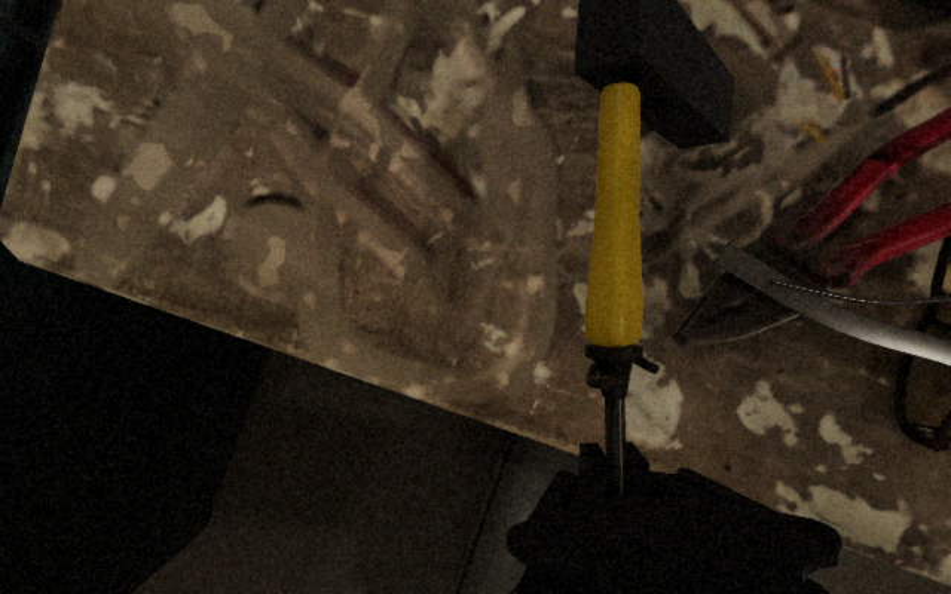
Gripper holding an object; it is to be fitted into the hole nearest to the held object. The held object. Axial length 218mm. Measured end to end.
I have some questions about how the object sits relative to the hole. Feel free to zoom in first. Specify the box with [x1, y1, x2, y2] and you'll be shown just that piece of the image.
[510, 0, 750, 240]
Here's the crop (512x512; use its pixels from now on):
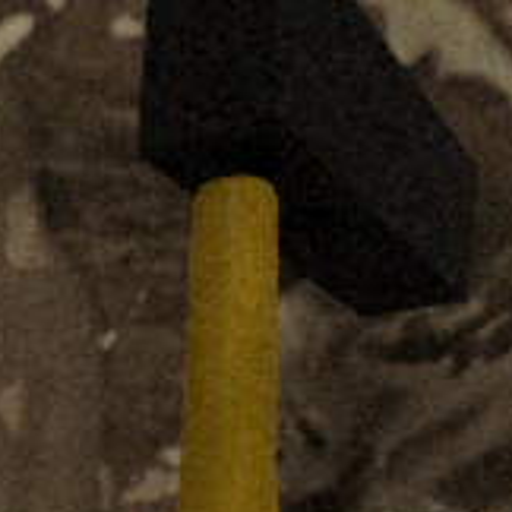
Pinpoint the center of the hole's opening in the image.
(238, 164)
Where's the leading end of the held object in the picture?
(236, 189)
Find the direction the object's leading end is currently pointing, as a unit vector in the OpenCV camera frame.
[0.00, -1.00, -0.07]
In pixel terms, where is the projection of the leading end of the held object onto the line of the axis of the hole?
(236, 188)
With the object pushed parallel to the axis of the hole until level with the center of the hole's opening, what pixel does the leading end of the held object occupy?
(238, 165)
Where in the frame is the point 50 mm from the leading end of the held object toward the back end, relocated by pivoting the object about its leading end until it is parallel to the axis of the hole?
(214, 478)
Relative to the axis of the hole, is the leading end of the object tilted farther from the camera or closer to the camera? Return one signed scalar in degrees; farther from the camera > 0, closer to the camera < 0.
-4
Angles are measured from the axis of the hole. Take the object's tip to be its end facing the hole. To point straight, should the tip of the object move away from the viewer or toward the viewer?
away
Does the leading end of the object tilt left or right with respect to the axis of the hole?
left
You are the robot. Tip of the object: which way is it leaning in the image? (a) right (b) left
b
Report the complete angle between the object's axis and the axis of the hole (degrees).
5°
